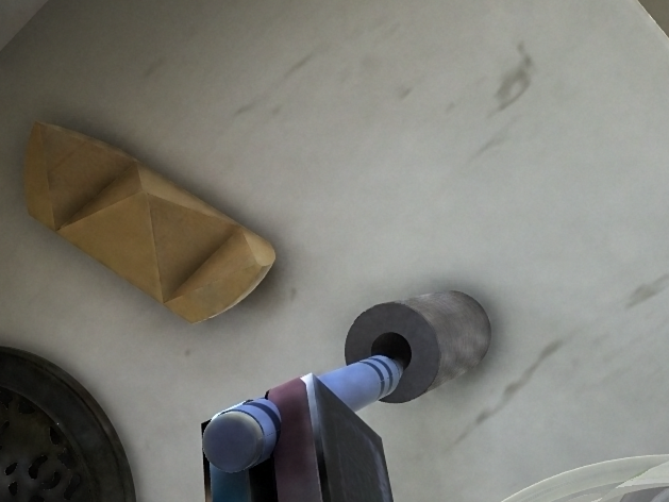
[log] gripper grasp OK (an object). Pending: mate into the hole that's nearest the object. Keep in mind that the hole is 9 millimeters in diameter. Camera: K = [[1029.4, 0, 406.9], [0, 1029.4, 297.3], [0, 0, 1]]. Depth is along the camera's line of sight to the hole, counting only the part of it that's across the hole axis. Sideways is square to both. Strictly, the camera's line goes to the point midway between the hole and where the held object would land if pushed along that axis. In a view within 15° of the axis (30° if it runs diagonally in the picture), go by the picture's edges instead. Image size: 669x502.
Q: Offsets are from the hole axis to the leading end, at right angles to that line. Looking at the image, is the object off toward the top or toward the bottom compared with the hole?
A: It's off toward the bottom of the image.
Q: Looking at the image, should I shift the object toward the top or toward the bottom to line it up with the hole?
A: Shift it toward the top of the image.
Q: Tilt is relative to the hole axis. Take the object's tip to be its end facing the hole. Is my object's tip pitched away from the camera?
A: Yes.
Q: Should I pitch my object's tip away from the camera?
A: No.
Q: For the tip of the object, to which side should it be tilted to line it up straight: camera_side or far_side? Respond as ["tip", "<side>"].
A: ["tip", "camera_side"]
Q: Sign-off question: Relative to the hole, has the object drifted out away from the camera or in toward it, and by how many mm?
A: In toward the camera, 2 mm
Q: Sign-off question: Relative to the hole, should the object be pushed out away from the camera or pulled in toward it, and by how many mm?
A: Out away from the camera, 2 mm
